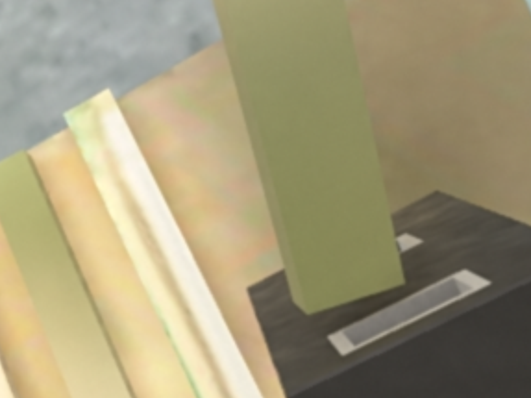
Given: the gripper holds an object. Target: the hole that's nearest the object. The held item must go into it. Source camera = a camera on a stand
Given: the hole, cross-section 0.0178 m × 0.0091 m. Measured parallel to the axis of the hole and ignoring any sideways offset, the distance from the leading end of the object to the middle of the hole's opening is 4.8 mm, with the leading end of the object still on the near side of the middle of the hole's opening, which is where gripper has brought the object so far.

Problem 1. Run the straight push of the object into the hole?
Not yet. Tilt the object's rear end 12 deg to the left and 12 deg away from the viewer, pivoting on its leading end. Twist it 7 deg clockwise, as seen from its rear end. Move the object 5.9 mm to the right and 3.0 mm toward the viewer. Then slide it straight in.
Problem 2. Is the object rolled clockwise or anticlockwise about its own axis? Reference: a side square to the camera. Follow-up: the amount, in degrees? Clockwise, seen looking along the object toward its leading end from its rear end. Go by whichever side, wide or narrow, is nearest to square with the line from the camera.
anticlockwise, 15 deg
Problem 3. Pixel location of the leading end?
[348, 295]
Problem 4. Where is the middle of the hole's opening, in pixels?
[404, 311]
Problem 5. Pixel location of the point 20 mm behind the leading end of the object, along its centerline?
[318, 168]
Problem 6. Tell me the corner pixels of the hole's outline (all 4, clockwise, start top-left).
[341, 332], [455, 276], [474, 288], [352, 347]
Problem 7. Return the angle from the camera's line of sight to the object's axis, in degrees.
63 deg
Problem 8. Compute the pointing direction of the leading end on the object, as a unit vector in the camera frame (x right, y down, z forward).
[0.32, 0.85, 0.41]
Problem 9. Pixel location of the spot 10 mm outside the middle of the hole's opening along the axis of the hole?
[374, 249]
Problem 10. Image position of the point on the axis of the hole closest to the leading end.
[390, 281]
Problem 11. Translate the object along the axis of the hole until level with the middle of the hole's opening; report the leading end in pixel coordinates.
[363, 323]
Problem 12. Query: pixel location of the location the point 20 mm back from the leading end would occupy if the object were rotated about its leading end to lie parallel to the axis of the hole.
[286, 173]
